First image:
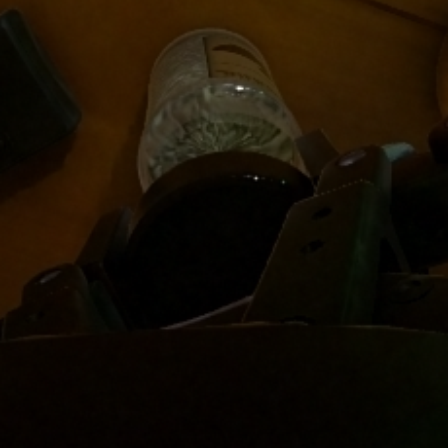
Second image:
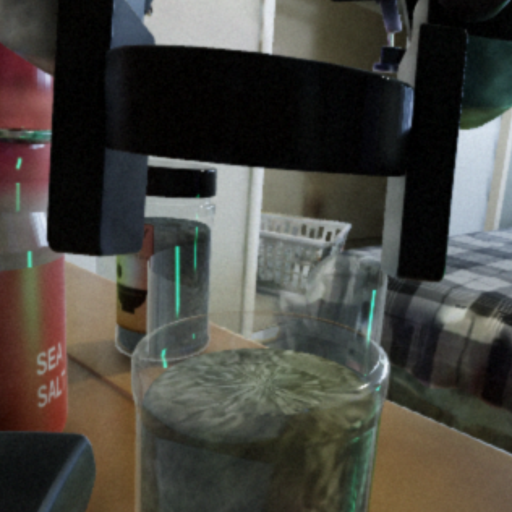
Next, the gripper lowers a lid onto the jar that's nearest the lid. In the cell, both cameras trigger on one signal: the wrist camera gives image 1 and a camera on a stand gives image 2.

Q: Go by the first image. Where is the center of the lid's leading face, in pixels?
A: [231, 244]
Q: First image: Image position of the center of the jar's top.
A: [222, 166]
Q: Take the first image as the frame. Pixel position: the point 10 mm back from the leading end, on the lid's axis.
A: [234, 268]
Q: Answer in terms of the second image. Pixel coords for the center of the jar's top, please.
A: [267, 345]
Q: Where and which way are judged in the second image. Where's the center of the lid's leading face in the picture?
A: [264, 161]
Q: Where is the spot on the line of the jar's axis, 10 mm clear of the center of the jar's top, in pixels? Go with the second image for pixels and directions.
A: [271, 290]
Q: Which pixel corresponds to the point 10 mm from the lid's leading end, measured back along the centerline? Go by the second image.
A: [268, 93]
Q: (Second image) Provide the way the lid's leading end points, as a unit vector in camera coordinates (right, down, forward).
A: [-0.10, 0.97, 0.23]
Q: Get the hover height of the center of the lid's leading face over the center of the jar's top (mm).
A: 32.1 mm
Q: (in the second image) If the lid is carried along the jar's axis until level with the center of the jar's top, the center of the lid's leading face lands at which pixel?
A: [253, 353]
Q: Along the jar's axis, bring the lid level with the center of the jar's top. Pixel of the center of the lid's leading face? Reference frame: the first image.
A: [222, 183]
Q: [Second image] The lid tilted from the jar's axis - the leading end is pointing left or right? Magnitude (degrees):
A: right, 0.6 degrees
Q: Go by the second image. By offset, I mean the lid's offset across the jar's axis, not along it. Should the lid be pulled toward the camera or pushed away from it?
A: pushed
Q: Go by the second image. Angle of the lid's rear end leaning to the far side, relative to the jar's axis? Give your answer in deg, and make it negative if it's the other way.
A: 1.0
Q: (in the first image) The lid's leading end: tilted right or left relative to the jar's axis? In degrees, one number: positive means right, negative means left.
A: 0.9
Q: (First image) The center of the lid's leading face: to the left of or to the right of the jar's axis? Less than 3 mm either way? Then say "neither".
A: neither
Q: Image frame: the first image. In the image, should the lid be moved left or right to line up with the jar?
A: Right
